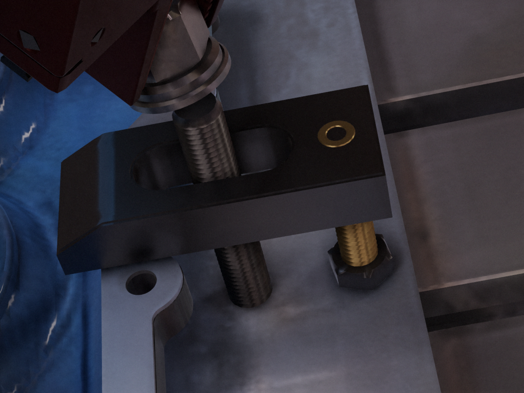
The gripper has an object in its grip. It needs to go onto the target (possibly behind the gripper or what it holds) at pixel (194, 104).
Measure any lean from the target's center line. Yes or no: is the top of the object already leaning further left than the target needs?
yes

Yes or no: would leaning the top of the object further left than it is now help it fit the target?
no

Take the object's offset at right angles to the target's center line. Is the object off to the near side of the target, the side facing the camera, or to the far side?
far

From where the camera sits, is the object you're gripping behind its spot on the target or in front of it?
Behind

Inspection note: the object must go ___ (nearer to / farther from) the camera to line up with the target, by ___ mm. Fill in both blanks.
Nearer to, 2 mm

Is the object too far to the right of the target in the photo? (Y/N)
N

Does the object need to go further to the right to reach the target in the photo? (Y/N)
Y

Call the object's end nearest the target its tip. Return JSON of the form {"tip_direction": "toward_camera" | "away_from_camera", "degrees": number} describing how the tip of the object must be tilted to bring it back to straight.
{"tip_direction": "away_from_camera", "degrees": 10}

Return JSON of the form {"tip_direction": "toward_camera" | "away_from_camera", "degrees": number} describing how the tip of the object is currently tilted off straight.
{"tip_direction": "toward_camera", "degrees": 10}
